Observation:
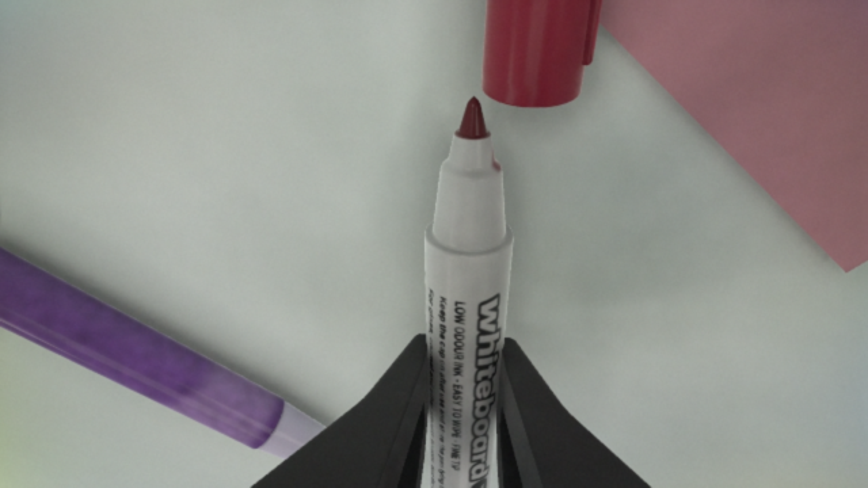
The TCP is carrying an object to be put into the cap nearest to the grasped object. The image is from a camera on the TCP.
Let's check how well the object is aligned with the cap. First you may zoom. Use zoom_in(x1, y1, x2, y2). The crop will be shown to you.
zoom_in(360, 0, 720, 360)
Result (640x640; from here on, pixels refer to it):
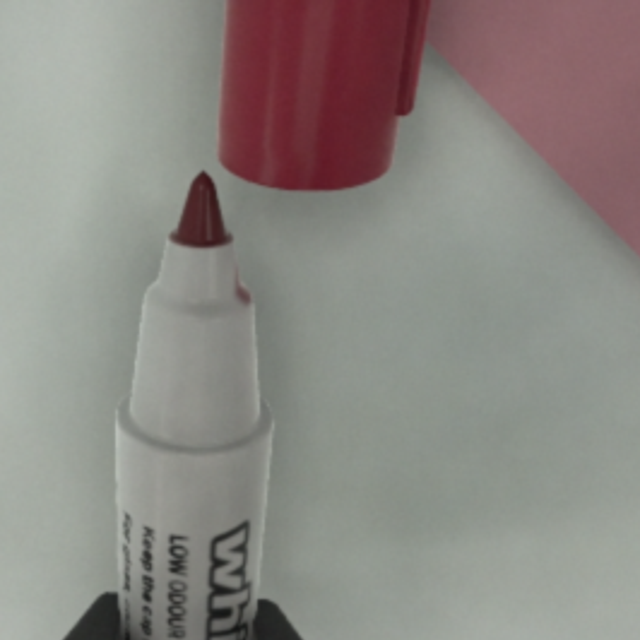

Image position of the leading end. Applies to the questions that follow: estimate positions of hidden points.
(203, 169)

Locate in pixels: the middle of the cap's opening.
(303, 157)

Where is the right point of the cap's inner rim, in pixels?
(382, 159)

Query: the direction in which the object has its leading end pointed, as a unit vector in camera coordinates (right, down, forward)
[0.00, -0.85, -0.53]

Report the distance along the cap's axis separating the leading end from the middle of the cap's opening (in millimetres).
1

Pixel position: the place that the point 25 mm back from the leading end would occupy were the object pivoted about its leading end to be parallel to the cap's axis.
(196, 398)

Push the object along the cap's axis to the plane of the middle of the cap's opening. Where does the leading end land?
(203, 162)

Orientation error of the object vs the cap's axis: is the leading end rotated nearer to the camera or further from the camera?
further

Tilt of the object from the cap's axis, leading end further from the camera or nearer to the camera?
further

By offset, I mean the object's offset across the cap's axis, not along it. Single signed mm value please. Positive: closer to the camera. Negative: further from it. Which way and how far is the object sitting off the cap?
2

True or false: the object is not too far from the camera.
True
